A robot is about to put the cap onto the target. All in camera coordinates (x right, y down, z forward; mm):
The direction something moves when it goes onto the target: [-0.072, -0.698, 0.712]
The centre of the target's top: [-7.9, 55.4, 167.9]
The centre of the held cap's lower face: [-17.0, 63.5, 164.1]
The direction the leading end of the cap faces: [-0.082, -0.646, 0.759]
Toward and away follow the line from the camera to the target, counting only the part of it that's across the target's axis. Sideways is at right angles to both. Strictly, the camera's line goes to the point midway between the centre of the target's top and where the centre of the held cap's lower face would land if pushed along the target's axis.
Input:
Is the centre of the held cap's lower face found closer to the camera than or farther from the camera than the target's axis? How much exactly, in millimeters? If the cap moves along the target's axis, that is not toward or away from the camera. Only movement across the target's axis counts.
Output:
4 mm farther
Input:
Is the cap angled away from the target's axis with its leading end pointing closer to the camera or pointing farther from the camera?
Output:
Farther
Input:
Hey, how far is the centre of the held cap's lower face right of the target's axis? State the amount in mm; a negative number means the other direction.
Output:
-10
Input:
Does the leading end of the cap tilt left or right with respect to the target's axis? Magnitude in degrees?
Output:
0°
